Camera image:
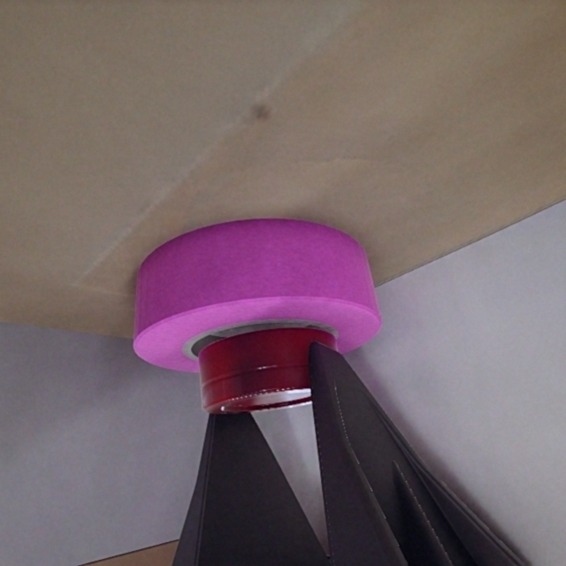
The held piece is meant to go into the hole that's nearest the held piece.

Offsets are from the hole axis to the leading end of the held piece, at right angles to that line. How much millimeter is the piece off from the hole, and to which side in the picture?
2.0 mm to the right

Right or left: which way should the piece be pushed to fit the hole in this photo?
It should be pushed to the left.

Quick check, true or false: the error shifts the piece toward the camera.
True

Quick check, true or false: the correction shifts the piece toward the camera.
False
